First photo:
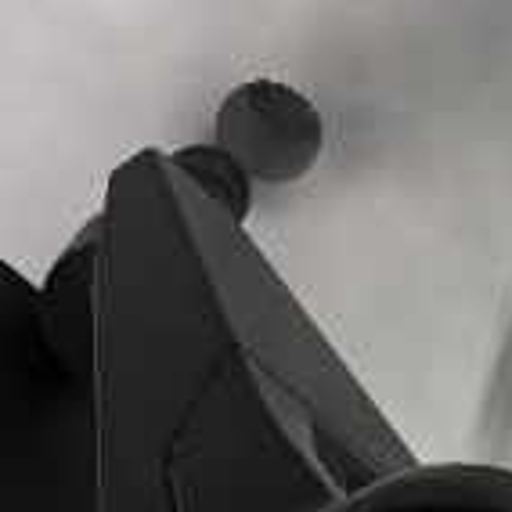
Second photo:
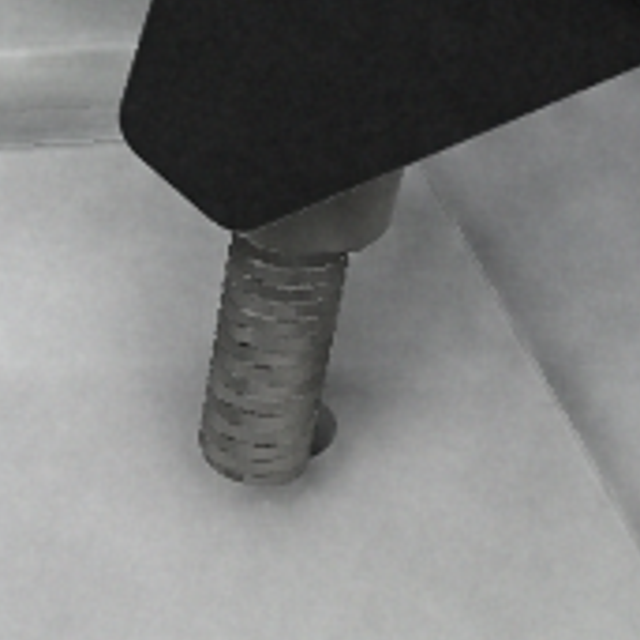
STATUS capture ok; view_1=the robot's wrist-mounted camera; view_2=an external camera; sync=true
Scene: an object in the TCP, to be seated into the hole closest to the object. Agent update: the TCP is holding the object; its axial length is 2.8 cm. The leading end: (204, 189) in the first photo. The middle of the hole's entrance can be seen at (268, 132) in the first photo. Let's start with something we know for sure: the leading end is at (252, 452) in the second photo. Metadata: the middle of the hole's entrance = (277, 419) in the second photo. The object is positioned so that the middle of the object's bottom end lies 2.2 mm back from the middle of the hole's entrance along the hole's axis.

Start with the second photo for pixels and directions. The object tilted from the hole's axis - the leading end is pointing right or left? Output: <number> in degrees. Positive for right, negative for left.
-1.0
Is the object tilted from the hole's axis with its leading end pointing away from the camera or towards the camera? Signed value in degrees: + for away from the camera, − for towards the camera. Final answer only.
-6.2
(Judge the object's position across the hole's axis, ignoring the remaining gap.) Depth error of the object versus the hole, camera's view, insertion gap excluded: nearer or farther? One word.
nearer
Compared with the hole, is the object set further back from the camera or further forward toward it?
Further forward
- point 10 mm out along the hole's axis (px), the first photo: (235, 180)
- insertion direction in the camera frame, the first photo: [0.34, -0.33, 0.88]
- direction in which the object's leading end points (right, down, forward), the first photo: [0.27, -0.26, 0.93]
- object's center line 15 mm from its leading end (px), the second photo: (284, 275)
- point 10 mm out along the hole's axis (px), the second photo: (294, 315)
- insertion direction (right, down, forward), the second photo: [-0.04, 0.75, 0.66]
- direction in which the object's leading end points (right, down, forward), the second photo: [-0.08, 0.81, 0.58]
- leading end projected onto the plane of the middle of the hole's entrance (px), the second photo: (249, 475)
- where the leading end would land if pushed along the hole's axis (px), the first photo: (212, 178)
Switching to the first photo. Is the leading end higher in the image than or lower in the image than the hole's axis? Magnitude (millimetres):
lower, 5.0 mm
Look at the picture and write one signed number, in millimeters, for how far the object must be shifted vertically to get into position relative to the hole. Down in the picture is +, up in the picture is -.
-5.0 mm
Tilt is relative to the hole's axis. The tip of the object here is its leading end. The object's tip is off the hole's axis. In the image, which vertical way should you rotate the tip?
Up
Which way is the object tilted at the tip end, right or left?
Left
